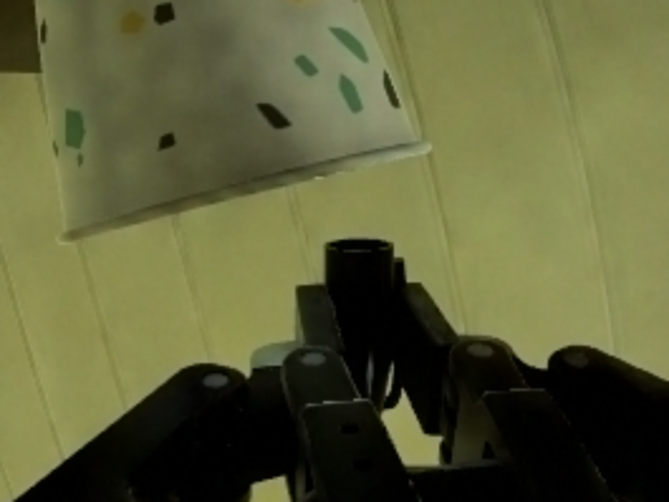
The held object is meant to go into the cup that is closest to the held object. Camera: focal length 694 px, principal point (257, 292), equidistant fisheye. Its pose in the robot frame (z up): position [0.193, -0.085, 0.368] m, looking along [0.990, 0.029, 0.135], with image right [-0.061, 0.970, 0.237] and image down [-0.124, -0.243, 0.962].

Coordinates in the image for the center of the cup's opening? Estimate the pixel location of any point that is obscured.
(241, 195)
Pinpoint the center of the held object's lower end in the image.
(359, 244)
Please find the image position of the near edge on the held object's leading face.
(362, 251)
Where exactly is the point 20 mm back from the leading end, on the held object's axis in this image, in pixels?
(359, 323)
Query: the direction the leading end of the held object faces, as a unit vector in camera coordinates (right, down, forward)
[-0.04, -0.97, -0.25]
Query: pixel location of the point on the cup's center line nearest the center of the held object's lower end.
(260, 269)
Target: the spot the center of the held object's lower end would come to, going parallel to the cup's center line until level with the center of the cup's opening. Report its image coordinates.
(342, 171)
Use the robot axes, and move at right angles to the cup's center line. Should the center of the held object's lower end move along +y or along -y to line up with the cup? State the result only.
-y
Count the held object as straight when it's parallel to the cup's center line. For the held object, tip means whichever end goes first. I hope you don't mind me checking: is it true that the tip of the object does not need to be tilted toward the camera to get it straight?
Yes
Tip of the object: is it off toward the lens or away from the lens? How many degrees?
Toward the lens, 6°
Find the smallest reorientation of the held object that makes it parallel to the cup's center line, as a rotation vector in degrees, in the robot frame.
[-11, -7, 0]
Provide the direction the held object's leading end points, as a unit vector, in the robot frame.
[-0.12, 0.19, -0.97]
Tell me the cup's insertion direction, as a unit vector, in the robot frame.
[0.00, 0.00, -1.00]
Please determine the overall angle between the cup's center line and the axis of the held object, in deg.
13
